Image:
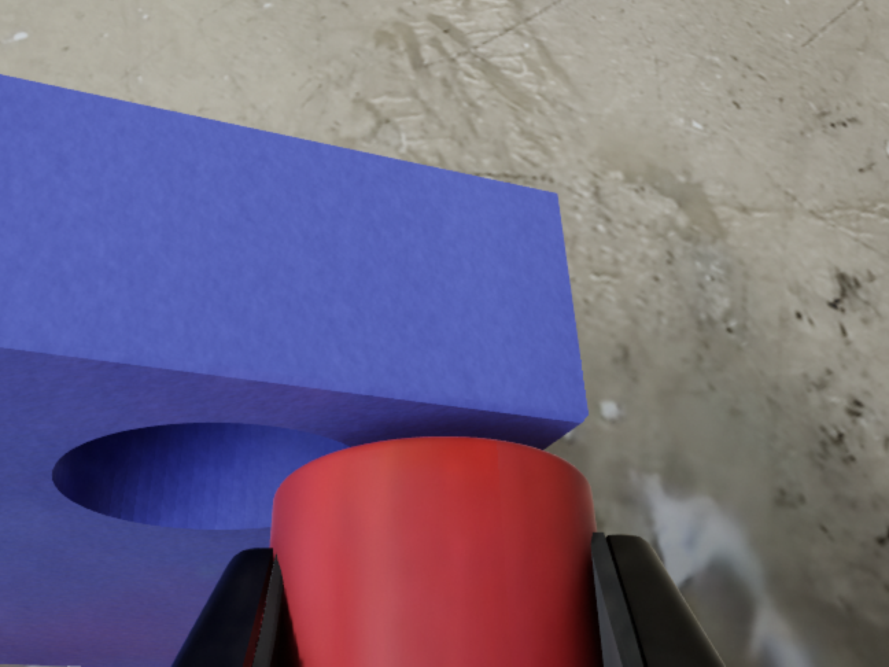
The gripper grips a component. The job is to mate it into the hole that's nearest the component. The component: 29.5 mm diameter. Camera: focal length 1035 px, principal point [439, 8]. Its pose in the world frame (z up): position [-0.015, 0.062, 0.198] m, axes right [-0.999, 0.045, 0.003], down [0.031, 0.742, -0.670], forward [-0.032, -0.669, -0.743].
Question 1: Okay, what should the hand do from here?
Move the component 20.5 mm left and 7.6 mm away from the camera. Then push it straight in.
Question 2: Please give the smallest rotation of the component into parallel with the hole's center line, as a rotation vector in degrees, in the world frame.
[-2, 0, 1]
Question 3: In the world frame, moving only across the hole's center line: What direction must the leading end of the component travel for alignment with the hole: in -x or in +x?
+x
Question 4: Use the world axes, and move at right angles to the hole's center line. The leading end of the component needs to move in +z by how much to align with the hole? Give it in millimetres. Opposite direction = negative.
-5.8
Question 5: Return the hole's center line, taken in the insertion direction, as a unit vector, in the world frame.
[0.00, -1.00, 0.00]
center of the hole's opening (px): [219, 482]
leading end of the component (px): [433, 495]
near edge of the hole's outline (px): [207, 422]
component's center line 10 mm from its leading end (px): [435, 616]
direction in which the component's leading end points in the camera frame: [-0.03, -0.72, 0.69]
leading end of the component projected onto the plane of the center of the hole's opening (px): [431, 452]
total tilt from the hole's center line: 2°
